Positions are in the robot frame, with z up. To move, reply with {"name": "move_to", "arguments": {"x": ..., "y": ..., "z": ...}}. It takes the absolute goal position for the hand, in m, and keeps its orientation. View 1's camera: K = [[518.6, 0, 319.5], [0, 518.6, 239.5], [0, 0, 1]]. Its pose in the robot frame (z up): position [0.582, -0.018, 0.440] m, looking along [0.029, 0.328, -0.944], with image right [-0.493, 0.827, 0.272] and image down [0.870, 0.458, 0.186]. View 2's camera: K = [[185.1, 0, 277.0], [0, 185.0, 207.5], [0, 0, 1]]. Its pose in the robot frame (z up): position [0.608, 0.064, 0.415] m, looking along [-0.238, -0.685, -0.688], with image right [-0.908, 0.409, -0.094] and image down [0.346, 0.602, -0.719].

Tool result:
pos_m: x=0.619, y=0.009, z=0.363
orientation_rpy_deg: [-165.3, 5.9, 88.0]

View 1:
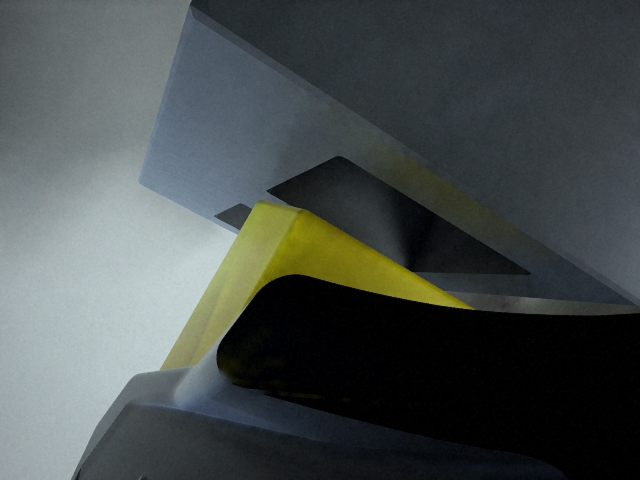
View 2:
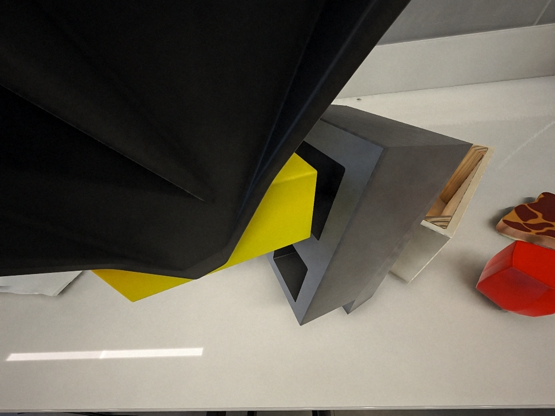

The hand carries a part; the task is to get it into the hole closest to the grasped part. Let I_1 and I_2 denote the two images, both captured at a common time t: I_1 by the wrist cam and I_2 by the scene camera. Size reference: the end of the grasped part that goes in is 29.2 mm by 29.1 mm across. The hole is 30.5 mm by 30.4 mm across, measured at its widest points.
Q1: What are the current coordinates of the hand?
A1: x=0.619, y=0.009, z=0.363
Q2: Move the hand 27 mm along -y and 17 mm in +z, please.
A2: {"name": "move_to", "arguments": {"x": 0.619, "y": -0.018, "z": 0.380}}
